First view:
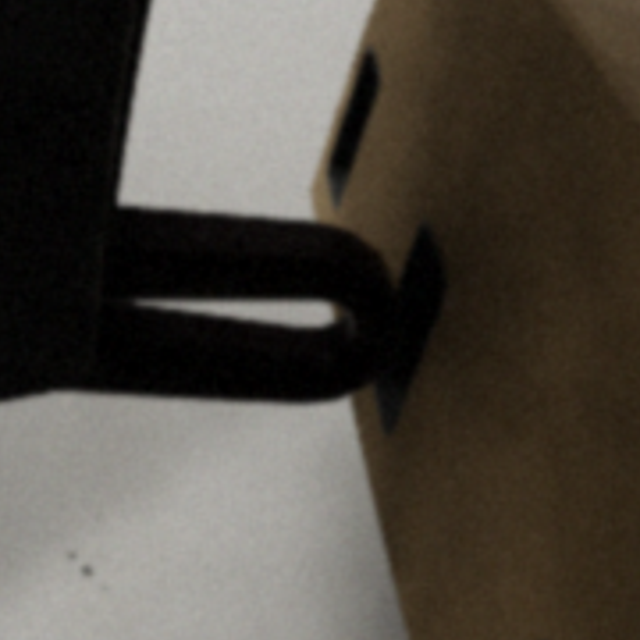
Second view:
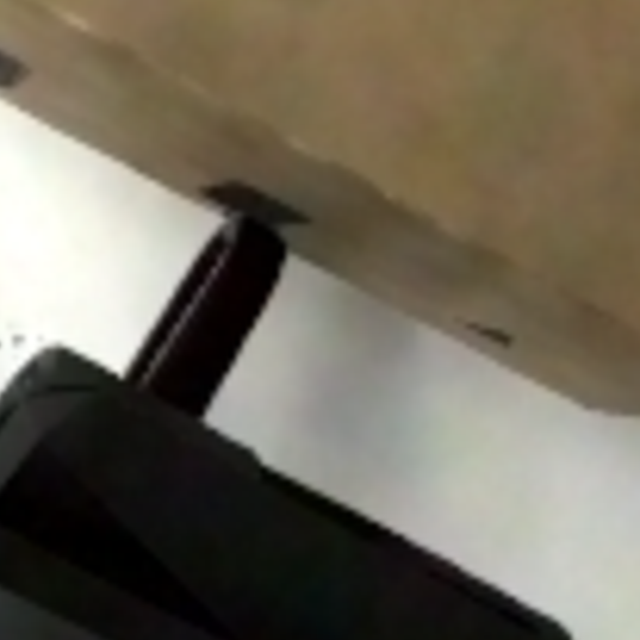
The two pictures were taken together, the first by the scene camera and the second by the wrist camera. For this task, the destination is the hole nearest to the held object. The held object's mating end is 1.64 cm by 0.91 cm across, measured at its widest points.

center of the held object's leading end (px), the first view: (397, 320)
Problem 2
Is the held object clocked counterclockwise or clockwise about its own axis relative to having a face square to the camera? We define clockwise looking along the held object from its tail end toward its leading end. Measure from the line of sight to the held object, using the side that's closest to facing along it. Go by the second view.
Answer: clockwise
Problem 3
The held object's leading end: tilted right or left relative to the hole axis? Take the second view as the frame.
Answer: right
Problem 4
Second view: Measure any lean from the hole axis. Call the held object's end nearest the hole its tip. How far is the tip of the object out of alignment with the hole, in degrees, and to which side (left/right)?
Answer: 6 degrees, right
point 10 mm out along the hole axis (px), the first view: (306, 316)
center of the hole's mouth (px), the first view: (405, 329)
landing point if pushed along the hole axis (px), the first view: (415, 322)
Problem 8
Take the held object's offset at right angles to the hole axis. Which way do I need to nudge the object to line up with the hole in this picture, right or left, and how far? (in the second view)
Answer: Left, 2.4 mm
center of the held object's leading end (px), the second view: (263, 223)
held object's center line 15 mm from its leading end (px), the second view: (206, 320)
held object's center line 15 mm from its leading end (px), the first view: (239, 310)
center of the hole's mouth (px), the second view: (252, 205)
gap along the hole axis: 1.9 mm
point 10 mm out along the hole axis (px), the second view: (221, 272)
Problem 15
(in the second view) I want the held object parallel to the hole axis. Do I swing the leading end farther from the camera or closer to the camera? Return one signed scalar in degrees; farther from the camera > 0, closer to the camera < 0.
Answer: 7
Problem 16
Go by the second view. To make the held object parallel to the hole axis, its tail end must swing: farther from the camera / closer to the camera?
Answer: closer
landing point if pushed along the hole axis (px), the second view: (269, 210)
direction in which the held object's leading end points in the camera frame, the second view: [0.50, -0.85, 0.16]
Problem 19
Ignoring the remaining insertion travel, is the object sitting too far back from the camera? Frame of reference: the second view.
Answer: No.
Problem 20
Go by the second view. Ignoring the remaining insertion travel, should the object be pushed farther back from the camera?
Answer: Yes.
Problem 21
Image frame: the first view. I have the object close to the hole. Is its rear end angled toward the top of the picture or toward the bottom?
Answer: Bottom
